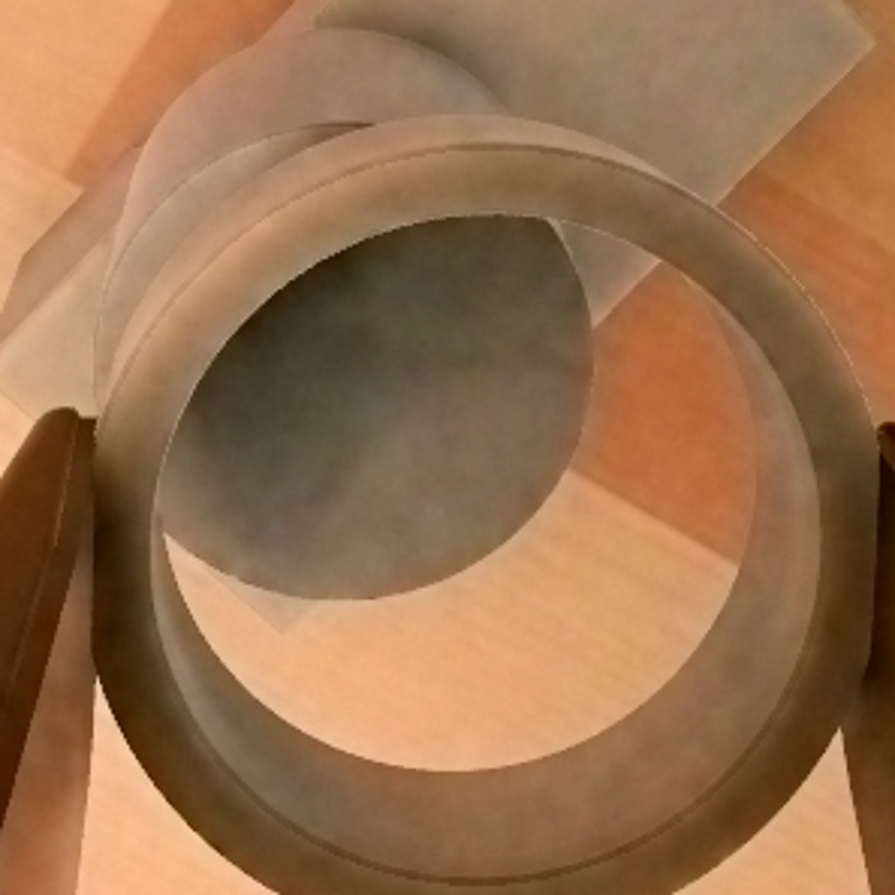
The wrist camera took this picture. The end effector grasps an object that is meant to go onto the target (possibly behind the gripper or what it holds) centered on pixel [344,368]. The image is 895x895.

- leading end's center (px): (460, 476)
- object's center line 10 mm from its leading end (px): (478, 523)
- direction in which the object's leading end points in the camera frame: [-0.08, -0.07, 0.99]
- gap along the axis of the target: 6.0 mm
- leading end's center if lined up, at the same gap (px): (346, 403)
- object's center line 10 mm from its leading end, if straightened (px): (472, 548)
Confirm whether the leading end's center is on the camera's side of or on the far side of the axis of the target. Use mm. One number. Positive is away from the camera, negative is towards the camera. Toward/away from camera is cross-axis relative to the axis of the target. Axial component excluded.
4.9
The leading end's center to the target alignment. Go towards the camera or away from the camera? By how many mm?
4.9 mm towards
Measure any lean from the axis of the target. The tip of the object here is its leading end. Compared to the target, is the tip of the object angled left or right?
Left.
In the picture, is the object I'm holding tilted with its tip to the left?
Yes
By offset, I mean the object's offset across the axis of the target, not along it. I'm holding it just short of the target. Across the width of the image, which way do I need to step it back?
To the left.
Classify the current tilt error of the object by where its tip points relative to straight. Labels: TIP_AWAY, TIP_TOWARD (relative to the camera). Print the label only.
TIP_AWAY
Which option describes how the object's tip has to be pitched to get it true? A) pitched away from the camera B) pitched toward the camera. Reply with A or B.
B
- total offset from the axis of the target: 7.6 mm
